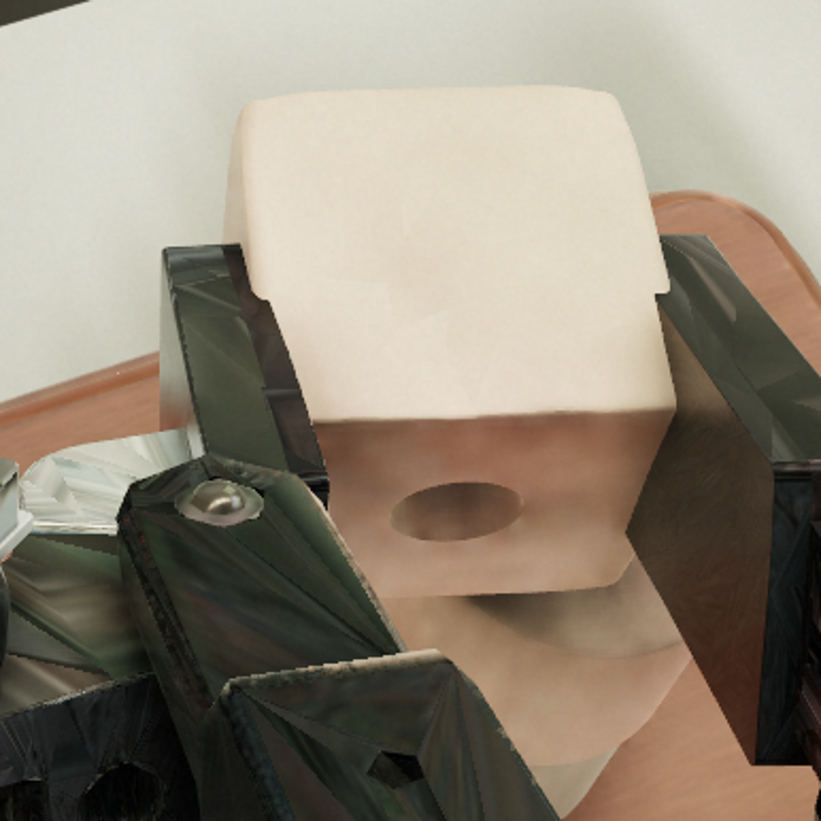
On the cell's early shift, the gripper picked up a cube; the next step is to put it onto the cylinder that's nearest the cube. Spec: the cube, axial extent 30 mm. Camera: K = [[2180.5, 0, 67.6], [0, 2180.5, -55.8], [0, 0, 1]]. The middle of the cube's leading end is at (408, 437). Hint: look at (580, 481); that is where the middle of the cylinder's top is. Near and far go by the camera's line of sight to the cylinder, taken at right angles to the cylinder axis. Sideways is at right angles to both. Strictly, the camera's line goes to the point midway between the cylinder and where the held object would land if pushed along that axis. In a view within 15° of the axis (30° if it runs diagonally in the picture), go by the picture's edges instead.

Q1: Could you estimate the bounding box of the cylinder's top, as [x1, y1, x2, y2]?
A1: [403, 325, 759, 657]
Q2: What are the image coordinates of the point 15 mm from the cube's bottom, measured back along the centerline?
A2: (431, 345)
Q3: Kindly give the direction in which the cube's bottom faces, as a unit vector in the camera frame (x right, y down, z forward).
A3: [0.00, 0.64, 0.76]
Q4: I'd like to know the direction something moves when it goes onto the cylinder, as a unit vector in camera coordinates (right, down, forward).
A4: [0.00, 0.61, 0.79]
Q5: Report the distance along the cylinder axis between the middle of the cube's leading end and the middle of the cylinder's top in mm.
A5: 2.1 mm
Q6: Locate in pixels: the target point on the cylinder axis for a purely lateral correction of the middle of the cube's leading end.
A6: (585, 471)
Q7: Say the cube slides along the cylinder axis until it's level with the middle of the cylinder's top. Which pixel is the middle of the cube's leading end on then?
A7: (405, 448)
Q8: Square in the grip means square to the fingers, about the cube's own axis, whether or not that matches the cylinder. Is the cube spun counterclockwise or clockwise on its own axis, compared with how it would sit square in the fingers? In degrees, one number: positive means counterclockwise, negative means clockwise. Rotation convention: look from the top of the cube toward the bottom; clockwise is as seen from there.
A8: 0
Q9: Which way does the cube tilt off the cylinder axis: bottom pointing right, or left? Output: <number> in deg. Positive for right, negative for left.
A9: 1
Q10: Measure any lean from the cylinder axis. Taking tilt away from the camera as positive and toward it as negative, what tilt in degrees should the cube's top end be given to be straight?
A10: -2°
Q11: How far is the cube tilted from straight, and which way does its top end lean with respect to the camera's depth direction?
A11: 2 degrees, top end away from the camera
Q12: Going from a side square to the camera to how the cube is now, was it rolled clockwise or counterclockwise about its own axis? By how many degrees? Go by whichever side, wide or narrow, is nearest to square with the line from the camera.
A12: counterclockwise, 20 degrees
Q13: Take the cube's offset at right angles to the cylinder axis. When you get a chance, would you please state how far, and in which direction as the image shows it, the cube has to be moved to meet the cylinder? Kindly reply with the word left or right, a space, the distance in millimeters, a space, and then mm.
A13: right 14.1 mm
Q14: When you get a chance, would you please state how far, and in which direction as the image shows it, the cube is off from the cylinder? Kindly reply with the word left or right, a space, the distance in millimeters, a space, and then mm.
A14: left 14.1 mm
